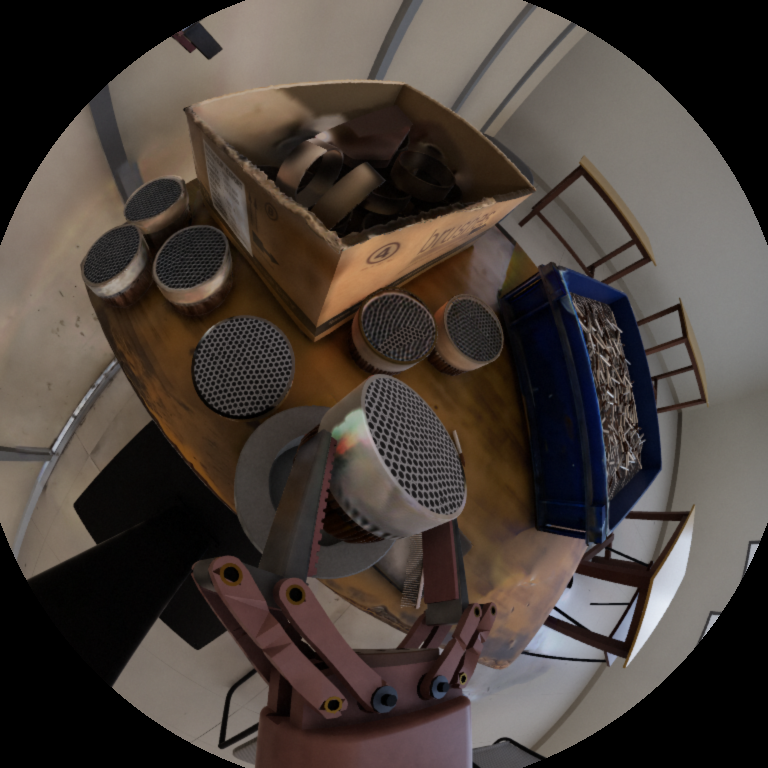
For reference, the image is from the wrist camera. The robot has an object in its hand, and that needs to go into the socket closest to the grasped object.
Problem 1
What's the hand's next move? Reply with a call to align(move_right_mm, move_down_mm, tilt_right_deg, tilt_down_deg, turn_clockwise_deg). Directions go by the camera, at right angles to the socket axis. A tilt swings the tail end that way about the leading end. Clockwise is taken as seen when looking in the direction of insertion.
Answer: align(-1.8, -4.0, -18, 12, 0)
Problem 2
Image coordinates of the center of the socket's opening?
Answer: (328, 487)
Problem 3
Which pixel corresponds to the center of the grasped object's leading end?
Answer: (346, 484)
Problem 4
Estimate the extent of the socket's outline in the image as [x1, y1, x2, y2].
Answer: [268, 433, 380, 546]
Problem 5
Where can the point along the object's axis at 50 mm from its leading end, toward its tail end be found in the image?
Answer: (411, 446)
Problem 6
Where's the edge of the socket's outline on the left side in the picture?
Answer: (269, 474)
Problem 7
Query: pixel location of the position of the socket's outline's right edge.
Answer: (381, 495)
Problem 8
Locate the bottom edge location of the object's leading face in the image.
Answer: (352, 545)
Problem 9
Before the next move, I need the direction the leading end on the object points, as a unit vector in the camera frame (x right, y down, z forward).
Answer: [-0.72, 0.56, 0.41]
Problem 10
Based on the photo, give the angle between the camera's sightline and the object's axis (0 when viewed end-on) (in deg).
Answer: 48°
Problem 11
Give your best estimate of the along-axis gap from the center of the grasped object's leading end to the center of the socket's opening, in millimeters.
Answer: 28 mm
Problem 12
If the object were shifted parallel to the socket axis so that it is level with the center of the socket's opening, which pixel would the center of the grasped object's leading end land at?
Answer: (330, 493)
